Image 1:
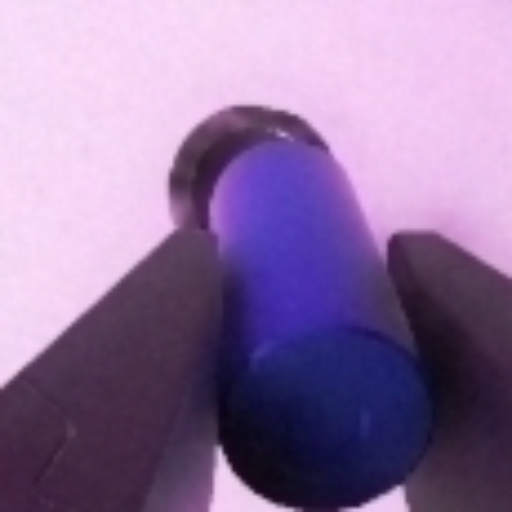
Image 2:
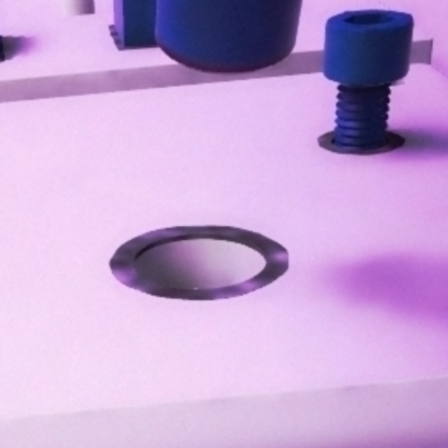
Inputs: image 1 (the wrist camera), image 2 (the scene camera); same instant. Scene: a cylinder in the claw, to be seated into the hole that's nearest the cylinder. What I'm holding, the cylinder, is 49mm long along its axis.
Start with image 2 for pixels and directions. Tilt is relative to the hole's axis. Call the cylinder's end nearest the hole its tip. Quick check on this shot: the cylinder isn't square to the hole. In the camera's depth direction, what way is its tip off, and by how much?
Away from the camera, 15°

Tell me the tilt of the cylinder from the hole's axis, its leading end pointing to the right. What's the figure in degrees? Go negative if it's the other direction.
-5

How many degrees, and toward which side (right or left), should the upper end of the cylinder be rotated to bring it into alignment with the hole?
5° to the left
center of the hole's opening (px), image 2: [199, 260]
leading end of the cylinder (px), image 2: [224, 39]
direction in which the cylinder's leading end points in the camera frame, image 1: [-0.01, -0.13, 0.99]
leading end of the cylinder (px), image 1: [283, 208]
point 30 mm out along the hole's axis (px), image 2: [199, 9]
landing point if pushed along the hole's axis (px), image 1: [276, 198]
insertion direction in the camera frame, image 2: [0.08, 0.83, 0.55]

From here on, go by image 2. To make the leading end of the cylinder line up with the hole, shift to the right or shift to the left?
left

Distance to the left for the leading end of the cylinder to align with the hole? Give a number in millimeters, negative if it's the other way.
2.8
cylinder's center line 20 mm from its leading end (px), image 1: [297, 276]

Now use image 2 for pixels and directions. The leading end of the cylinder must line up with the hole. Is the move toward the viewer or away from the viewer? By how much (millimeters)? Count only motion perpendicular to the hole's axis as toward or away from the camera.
0.2 mm away
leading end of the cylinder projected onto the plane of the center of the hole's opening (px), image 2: [221, 260]
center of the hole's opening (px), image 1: [255, 192]
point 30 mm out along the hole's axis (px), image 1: [258, 202]
